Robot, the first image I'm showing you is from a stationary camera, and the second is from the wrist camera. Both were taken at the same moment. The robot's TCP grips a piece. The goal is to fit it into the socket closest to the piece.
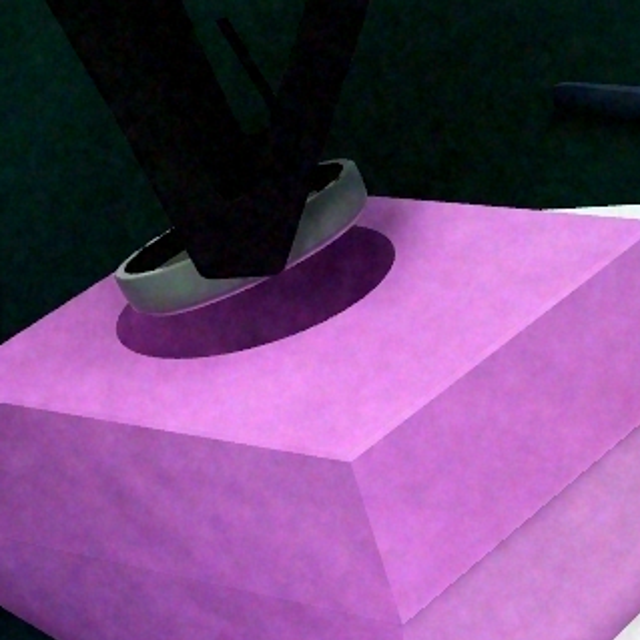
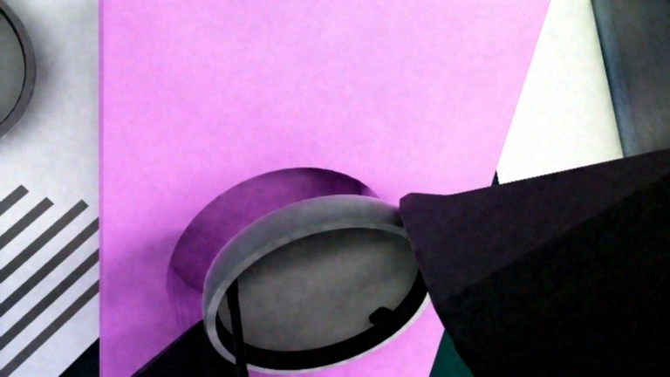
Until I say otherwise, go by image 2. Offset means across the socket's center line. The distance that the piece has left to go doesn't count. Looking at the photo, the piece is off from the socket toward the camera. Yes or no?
Yes
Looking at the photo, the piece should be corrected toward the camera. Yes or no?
No
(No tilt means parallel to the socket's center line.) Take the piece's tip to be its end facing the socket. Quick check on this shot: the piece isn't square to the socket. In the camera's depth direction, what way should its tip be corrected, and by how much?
Away from the camera, 12°
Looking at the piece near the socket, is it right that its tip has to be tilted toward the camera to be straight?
No
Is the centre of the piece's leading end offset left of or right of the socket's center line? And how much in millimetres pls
5 mm right
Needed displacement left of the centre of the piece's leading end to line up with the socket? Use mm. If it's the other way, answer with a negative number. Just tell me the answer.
5
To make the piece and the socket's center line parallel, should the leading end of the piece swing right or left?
left
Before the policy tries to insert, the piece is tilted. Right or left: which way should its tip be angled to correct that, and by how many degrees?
Left, 7 degrees
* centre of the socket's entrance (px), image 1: x=255, y=288
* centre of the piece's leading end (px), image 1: x=255, y=261
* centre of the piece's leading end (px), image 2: x=316, y=272
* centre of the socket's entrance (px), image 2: x=290, y=276
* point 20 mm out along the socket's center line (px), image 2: x=316, y=335
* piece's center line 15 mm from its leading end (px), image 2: x=335, y=332
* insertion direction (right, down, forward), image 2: [-0.32, -0.44, 0.84]
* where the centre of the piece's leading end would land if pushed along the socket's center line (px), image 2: x=306, y=253
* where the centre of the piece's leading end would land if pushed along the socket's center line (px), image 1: x=267, y=298
